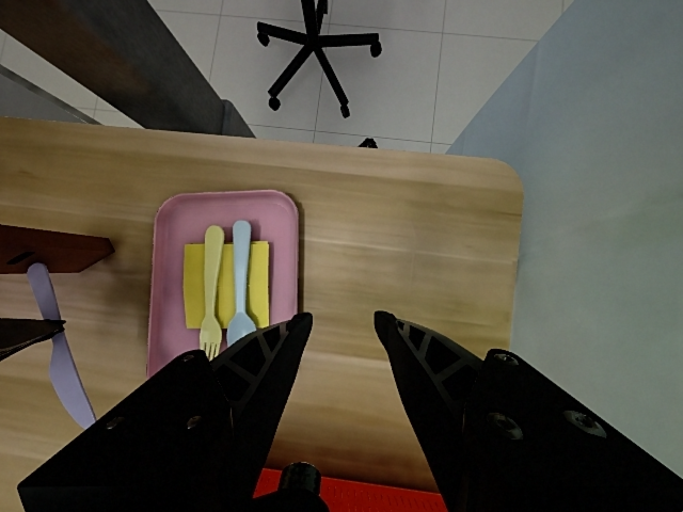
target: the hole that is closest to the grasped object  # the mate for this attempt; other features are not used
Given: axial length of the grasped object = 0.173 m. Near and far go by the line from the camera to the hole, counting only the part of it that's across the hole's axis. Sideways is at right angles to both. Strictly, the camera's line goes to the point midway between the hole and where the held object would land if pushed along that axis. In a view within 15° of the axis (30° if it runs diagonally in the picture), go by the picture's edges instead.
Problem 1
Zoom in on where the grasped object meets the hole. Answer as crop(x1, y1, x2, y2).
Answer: crop(0, 230, 110, 340)
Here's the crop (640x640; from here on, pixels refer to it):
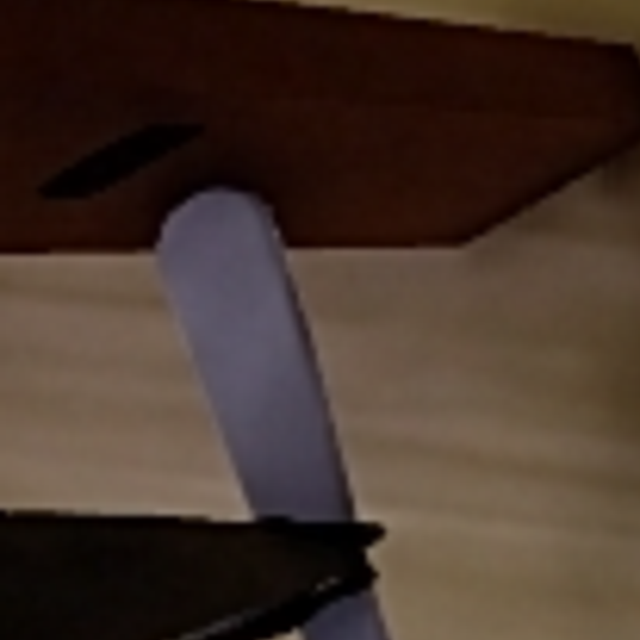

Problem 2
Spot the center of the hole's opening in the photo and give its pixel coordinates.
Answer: [117, 160]

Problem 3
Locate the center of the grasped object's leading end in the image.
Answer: [200, 197]

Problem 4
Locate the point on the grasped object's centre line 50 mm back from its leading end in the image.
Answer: [276, 449]

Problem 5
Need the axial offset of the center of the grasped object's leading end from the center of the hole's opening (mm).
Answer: 2.3 mm

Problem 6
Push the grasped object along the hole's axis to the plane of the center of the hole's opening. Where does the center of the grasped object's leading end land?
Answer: [195, 186]

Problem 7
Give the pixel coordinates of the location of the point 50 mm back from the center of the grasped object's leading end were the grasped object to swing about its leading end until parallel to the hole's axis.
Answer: [320, 447]

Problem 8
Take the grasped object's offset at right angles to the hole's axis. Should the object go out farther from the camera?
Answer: No

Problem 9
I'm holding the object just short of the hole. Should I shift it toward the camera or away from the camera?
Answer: I should shift it toward the camera.

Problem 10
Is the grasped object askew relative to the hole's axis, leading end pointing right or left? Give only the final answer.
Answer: right

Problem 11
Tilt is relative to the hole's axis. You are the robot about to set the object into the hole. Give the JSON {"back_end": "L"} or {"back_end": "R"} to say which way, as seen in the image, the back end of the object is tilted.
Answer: {"back_end": "L"}

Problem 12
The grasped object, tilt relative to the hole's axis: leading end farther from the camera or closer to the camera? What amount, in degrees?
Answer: farther, 5 deg

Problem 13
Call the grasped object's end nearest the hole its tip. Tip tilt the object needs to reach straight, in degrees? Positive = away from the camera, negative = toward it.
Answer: -5°
